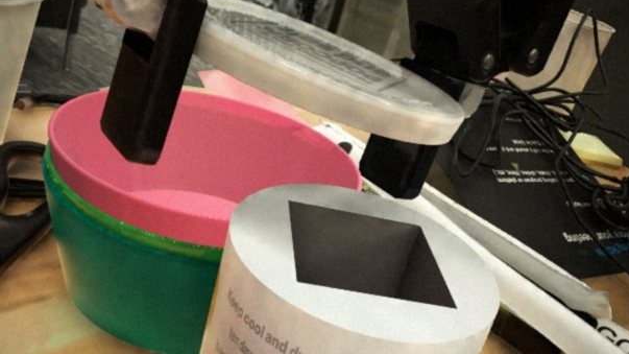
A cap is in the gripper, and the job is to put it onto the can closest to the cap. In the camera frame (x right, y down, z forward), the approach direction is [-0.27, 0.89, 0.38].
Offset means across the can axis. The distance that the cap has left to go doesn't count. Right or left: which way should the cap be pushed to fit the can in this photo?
It should be pushed to the right.
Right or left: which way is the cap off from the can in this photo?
It's off to the left.
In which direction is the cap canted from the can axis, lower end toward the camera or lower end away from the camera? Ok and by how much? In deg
Toward, 6 degrees
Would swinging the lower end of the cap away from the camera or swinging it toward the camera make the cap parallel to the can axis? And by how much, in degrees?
Away, 6 degrees
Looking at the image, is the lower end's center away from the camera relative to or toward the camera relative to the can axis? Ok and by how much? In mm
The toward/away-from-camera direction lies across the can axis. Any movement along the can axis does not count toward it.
Away, 4 mm
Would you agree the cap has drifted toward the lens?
No
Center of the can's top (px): (366, 250)
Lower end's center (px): (309, 75)
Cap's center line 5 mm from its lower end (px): (317, 56)
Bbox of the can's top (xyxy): [229, 183, 500, 342]
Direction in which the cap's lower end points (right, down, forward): [-0.38, 0.88, 0.28]
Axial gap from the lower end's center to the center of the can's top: 40 mm
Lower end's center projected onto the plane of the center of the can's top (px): (271, 214)
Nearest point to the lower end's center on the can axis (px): (414, 111)
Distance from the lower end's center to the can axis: 28 mm
